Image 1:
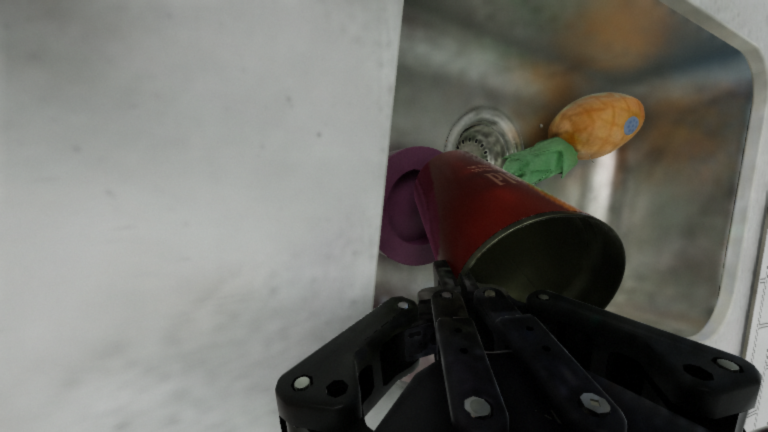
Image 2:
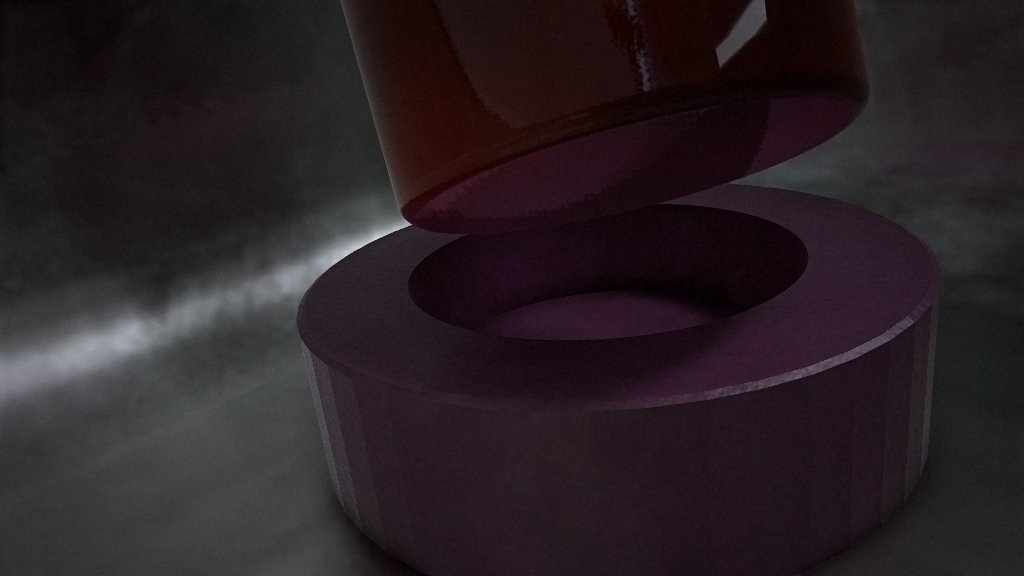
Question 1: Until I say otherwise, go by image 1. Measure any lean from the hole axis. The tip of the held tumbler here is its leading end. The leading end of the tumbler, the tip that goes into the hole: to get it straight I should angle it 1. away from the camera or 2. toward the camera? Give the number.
2
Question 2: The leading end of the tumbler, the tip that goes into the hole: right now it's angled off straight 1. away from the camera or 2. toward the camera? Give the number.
1
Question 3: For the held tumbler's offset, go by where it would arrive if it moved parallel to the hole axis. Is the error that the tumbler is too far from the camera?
Yes
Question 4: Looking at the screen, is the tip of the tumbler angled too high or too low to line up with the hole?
Too high
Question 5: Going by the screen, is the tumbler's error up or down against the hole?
The error is up on the screen.
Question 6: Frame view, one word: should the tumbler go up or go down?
down
